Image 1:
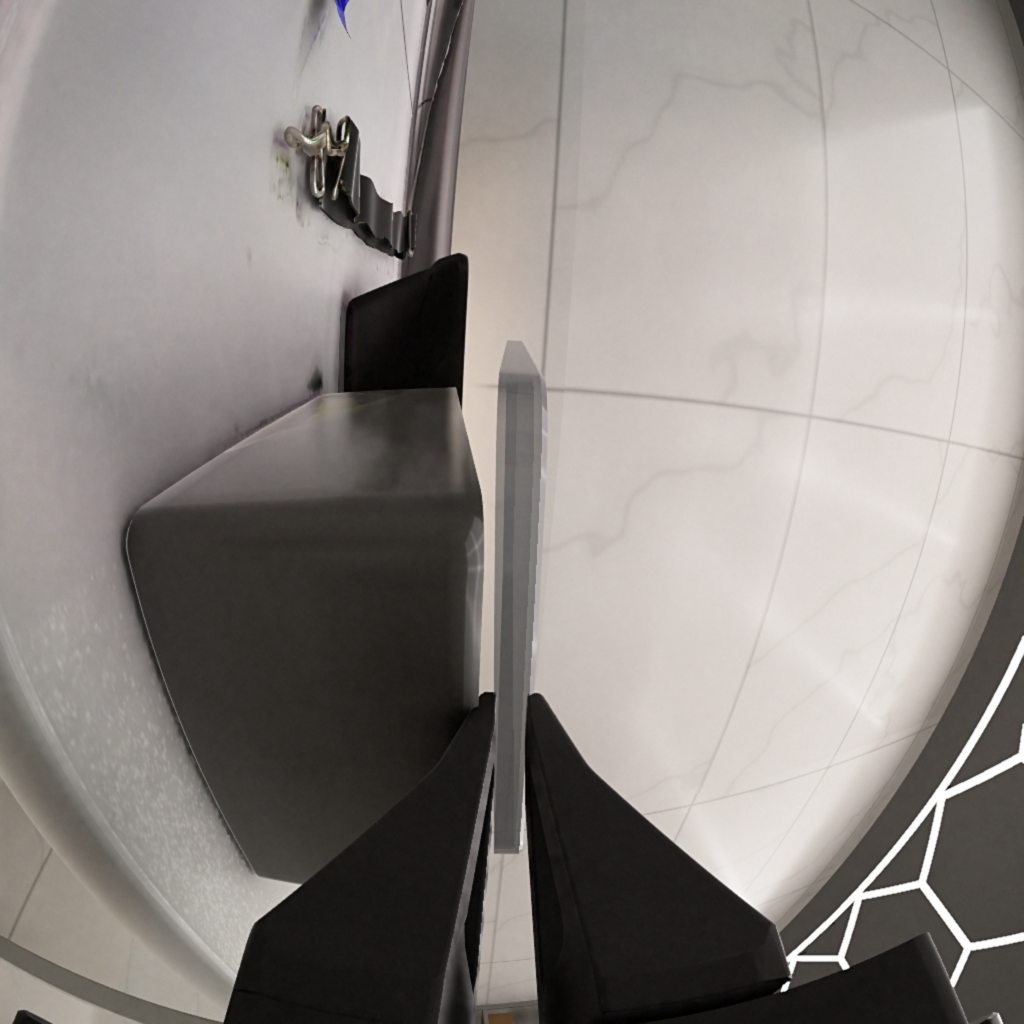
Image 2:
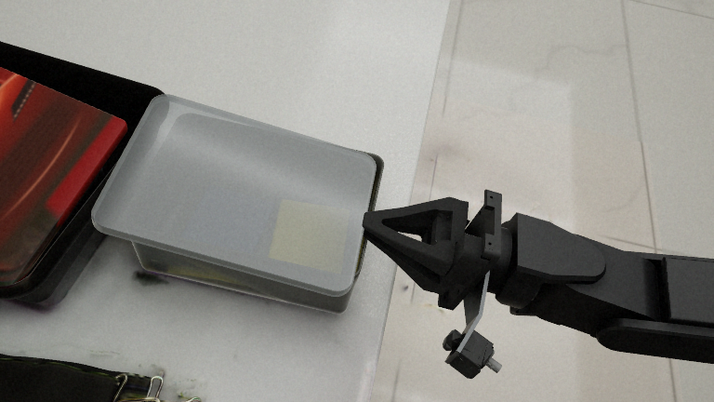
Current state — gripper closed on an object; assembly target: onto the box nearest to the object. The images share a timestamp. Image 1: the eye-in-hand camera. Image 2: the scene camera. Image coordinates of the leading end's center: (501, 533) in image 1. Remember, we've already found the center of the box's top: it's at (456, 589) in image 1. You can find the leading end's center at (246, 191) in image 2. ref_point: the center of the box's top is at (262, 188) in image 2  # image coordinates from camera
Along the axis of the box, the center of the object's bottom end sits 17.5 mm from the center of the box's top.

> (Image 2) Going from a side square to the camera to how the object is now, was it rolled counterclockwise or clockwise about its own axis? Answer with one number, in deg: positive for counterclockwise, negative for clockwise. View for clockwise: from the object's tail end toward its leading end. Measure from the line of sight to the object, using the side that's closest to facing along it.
-8
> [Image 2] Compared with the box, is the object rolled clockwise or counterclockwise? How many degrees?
1° counterclockwise
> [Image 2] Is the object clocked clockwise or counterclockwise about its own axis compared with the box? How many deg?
1° counterclockwise
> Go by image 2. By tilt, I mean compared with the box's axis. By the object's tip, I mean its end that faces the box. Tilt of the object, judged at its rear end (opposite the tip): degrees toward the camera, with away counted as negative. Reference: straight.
5°
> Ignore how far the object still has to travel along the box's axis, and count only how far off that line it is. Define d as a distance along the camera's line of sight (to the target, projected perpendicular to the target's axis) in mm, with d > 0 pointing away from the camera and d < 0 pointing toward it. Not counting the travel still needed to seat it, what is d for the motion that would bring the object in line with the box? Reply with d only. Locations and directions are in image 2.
18.1
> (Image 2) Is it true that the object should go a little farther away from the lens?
Yes
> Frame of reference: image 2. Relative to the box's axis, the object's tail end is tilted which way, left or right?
right
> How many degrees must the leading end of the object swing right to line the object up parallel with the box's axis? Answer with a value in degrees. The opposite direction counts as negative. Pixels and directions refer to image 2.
+7
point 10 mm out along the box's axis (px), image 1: (482, 589)
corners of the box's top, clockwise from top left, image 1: (455, 384), (487, 511), (472, 912), (449, 609)
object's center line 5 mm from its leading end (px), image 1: (514, 533)
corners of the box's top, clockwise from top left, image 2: (181, 109), (386, 156), (359, 281), (116, 225)
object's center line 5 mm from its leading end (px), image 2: (246, 188)
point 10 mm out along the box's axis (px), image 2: (262, 180)
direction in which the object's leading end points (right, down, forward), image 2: [-0.24, 0.55, 0.80]
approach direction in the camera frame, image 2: [-0.12, 0.62, 0.78]
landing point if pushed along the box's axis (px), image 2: (246, 204)
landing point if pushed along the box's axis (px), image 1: (457, 533)
